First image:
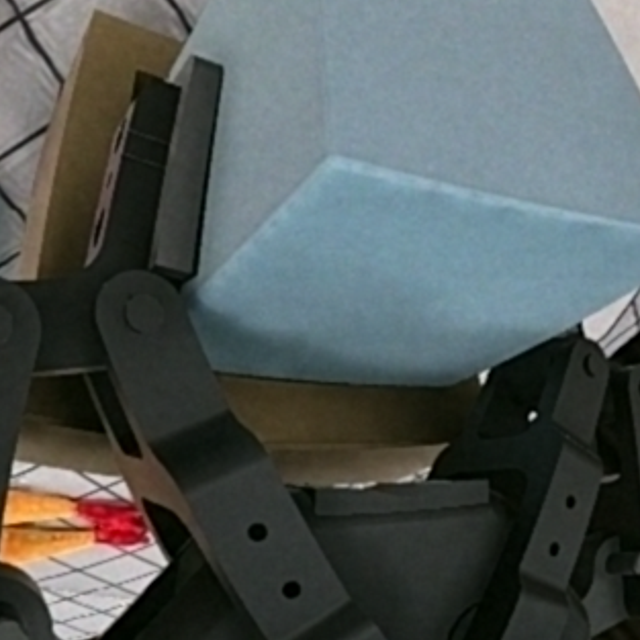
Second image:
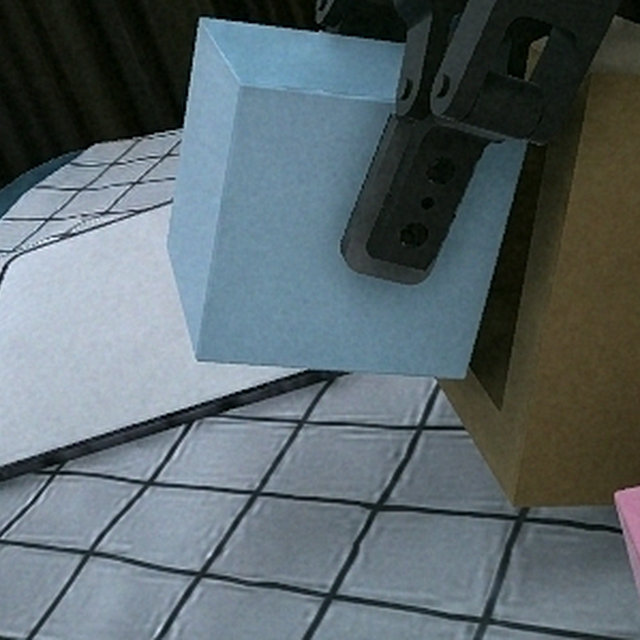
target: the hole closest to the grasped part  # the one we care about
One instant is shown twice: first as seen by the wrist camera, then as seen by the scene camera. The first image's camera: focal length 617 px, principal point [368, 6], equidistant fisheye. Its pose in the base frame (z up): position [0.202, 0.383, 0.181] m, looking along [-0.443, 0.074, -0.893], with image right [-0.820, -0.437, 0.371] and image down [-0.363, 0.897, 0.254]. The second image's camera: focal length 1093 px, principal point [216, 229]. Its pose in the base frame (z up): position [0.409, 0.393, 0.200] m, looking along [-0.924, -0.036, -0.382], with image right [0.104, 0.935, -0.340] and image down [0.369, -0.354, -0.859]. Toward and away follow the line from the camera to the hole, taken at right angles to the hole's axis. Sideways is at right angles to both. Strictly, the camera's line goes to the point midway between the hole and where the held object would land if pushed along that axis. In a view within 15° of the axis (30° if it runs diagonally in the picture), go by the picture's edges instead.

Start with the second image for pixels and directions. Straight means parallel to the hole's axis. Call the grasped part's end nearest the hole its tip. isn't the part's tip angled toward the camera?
no
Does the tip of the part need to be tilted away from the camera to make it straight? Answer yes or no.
no
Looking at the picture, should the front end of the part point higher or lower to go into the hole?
higher
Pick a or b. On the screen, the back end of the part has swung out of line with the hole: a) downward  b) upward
b
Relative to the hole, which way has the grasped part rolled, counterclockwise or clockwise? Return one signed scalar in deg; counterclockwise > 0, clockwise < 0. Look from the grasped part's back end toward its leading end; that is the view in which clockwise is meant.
-1.8
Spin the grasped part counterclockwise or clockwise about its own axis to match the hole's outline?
Counterclockwise
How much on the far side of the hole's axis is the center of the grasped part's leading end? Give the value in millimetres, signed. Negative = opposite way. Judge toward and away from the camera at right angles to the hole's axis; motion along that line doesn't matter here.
1.4
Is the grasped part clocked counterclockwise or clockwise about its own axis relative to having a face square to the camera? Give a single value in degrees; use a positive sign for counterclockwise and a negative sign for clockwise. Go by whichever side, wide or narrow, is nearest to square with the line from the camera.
-19.4
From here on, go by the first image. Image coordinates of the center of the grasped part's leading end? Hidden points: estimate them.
[300, 233]
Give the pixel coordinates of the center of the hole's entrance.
[276, 229]
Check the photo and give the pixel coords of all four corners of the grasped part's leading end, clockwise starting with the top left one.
[168, 72], [406, 147], [449, 389], [132, 359]
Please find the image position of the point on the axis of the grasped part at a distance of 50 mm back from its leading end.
[431, 104]
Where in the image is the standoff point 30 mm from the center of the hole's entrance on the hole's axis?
[344, 155]
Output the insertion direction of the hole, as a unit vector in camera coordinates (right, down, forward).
[-0.55, 0.72, 0.42]
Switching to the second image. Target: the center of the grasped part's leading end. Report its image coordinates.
[452, 203]
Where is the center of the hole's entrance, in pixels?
[473, 219]
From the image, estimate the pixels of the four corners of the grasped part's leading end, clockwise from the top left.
[439, 45], [539, 117], [468, 382], [388, 266]
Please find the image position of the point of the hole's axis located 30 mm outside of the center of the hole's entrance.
[366, 217]
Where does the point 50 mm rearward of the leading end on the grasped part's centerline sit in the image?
[275, 186]
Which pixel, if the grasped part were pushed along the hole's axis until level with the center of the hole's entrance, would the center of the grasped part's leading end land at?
[472, 203]
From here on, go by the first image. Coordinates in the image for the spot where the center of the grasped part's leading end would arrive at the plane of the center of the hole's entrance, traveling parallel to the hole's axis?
[289, 245]
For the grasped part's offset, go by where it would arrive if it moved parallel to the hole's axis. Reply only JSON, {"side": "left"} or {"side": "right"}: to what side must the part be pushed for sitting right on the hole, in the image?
{"side": "left"}
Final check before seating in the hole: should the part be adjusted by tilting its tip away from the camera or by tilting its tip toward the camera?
It should be adjusted by tilting its tip 5.4° toward the camera.
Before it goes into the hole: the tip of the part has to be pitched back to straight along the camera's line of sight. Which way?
Toward the lens
